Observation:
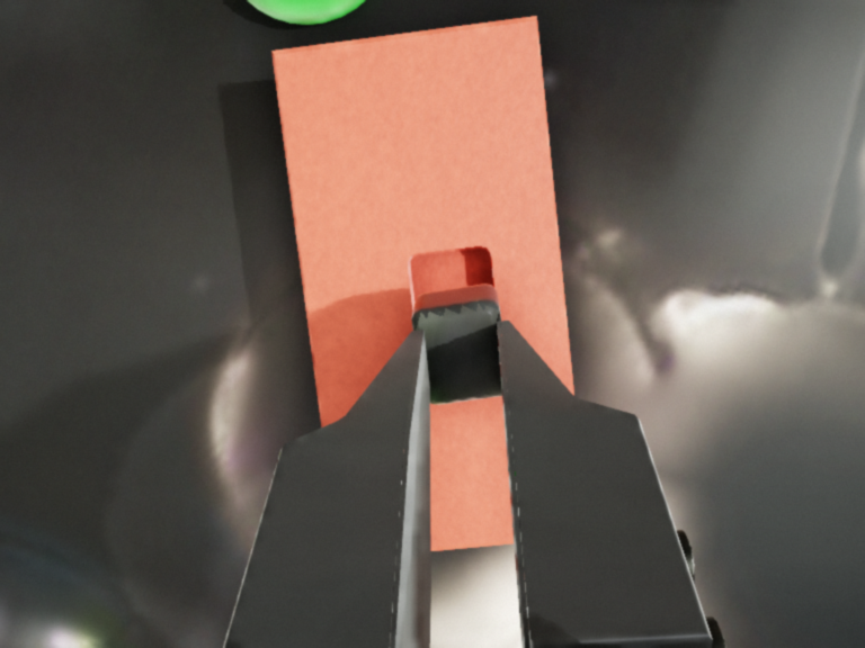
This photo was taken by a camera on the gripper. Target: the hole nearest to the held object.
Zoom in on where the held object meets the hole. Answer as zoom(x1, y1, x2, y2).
zoom(320, 200, 590, 470)
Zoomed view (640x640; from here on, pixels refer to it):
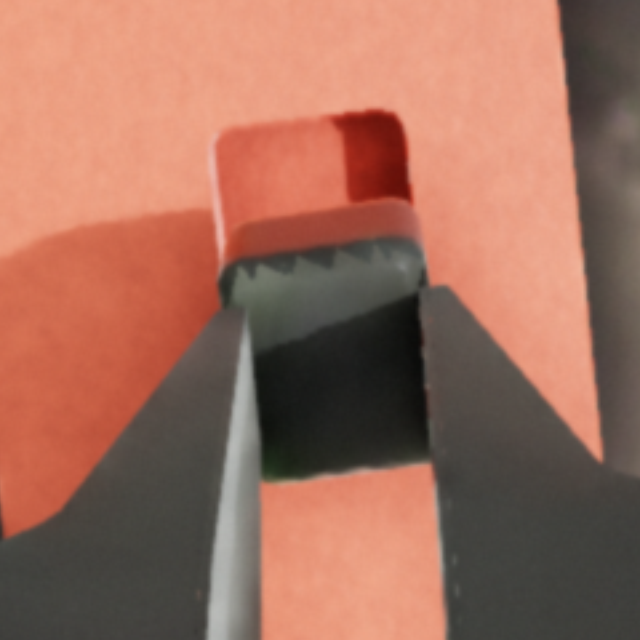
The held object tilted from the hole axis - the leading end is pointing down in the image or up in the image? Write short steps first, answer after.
Leading end at [336, 309]
10 mm back along its center line: [335, 365]
If it were straight, that would be at [334, 330]
The difference has a component of 35.7 px down in the image
At about 17.27 px/mm, that's 35.7 / 17.27 = 2.1 mm
Its rear end leans asin(2.1 / 10) = 12° that way, so its leading end points up in the image
Final answer: Up
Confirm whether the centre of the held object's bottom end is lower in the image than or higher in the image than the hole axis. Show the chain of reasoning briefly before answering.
Leading end at [336, 309], hole at [316, 231]
Gap along the axis ≈ 15.9 mm
Pushed straight in, it lands at [338, 282]
Its miss has a component of 51.1 px down in the image
Scale that way ≈ 14.11 px/mm
Offset = 51.1 / 14.11 = 3.6 mm
Final answer: Lower
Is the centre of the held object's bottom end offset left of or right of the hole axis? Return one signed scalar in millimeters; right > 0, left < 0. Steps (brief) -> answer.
Leading end at [336, 309], hole at [316, 231]
Gap along the axis ≈ 15.9 mm
Pushed straight in, it lands at [338, 282]
Its miss has a component of 22.8 px right
Scale that way ≈ 14.18 px/mm
Offset = 22.8 / 14.18 = 1.6 mm
Final answer: +1.6
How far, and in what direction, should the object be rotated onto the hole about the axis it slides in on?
3 degrees clockwise
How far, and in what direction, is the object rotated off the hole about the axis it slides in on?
3 degrees counterclockwise
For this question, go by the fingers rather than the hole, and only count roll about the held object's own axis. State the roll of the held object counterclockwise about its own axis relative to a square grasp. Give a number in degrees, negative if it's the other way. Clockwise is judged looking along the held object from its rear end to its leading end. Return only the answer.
+4
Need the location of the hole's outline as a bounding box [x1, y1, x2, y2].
[204, 106, 427, 354]
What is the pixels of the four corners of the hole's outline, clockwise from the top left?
[204, 129], [403, 106], [427, 332], [230, 354]
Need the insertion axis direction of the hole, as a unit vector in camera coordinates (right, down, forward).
[0.05, -0.11, 0.99]
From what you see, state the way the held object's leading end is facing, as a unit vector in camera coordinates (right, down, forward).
[0.04, -0.31, 0.95]
